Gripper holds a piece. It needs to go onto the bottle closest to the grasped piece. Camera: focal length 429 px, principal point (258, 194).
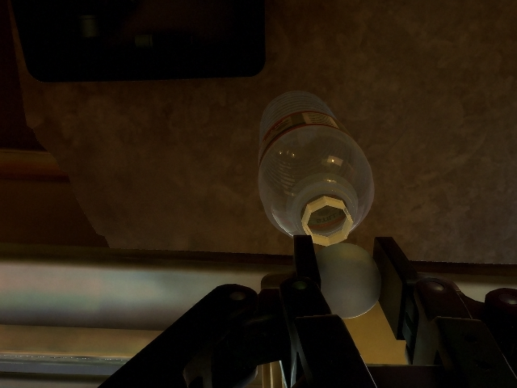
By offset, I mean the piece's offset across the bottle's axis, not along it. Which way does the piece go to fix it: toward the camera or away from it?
Toward the camera, 6.2 mm.
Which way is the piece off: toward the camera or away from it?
Away from the camera, 6.2 mm.
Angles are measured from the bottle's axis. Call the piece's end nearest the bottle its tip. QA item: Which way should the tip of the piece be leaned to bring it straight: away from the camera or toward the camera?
The tip should be leaned 4.4° toward the camera.
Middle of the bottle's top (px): (328, 225)
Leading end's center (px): (341, 274)
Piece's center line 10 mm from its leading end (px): (345, 288)
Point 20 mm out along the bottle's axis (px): (335, 247)
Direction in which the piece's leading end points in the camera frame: [0.03, -0.32, 0.95]
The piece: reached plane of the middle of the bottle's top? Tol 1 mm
No
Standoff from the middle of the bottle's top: 31.1 mm
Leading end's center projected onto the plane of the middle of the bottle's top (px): (329, 237)
